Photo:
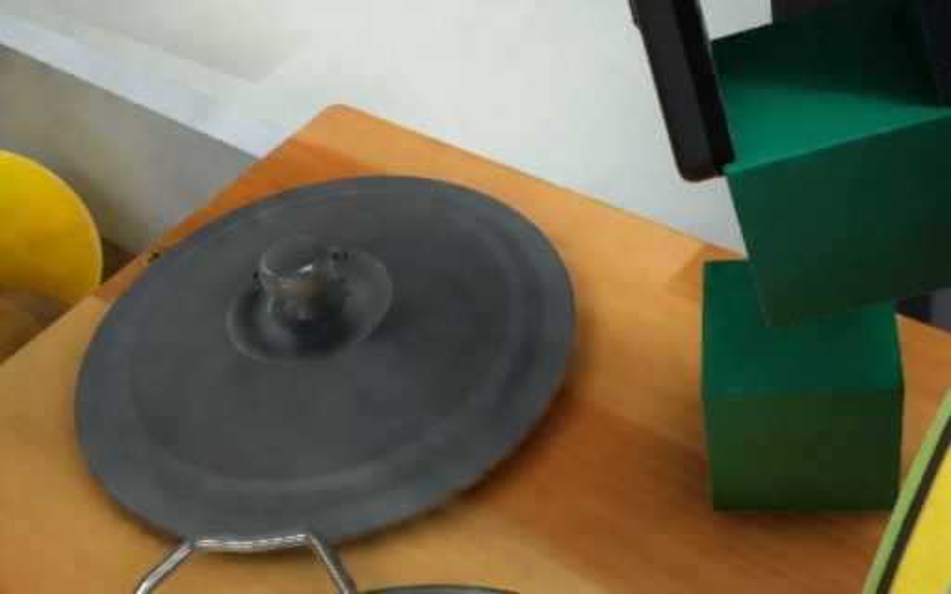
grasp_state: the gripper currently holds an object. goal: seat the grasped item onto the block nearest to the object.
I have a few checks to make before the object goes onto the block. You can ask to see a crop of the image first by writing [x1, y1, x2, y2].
[401, 10, 951, 560]
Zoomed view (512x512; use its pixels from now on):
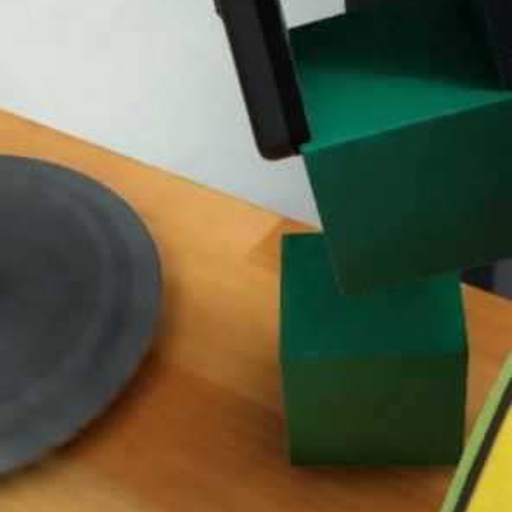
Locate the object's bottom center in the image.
(422, 210)
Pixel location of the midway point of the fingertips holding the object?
(403, 112)
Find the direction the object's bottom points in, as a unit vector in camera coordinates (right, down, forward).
[0.33, 0.68, 0.66]
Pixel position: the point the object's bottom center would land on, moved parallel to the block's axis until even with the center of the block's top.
(421, 293)
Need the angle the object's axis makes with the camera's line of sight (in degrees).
46°
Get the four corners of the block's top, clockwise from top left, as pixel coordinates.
(280, 232), (454, 224), (470, 353), (278, 357)
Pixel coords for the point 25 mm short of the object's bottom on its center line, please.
(396, 84)
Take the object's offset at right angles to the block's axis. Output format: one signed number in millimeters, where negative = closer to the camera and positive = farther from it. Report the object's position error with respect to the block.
-1.0
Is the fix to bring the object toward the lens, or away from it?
Away from the lens, 1.0 mm.
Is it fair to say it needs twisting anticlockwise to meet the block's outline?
No
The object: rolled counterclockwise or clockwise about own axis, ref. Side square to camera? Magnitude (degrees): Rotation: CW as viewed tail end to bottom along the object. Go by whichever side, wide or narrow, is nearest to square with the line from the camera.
Counterclockwise, 3°
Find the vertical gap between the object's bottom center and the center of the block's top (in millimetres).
18.3 mm
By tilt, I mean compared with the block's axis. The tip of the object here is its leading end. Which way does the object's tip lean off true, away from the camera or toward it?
Away
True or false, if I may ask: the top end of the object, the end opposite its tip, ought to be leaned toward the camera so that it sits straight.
False
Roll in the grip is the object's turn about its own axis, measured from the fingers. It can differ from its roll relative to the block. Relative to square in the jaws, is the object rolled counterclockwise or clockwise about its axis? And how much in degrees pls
0°
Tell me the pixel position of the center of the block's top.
(369, 288)
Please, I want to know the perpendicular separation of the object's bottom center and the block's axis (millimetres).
8.3 mm
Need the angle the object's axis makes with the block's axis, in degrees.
9°
